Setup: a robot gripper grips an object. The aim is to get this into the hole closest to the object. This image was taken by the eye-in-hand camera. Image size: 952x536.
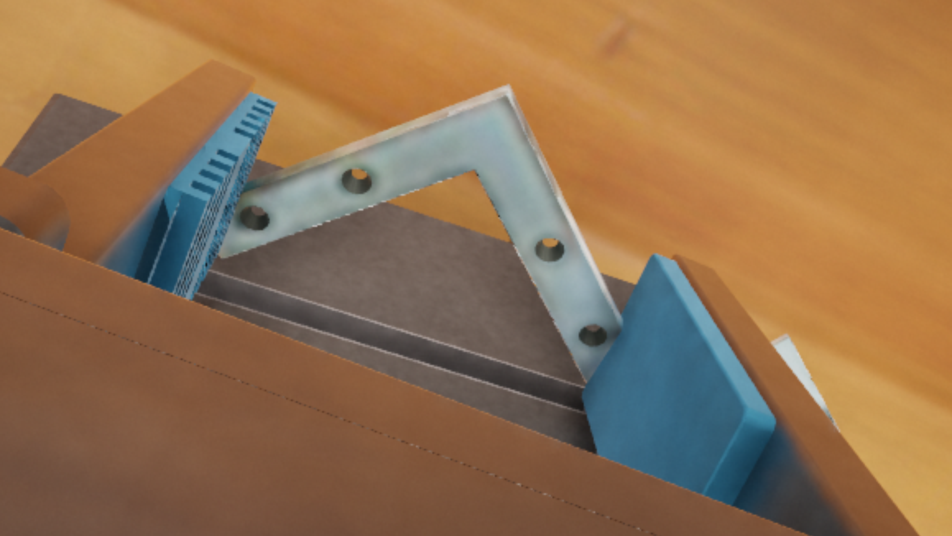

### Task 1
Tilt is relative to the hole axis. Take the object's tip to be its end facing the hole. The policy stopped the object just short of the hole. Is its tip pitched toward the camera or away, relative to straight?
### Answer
Its tip is pitched toward the camera.
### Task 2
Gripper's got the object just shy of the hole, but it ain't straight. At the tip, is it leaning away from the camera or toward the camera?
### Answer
Toward
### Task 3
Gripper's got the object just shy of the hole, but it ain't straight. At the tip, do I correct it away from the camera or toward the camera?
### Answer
Away
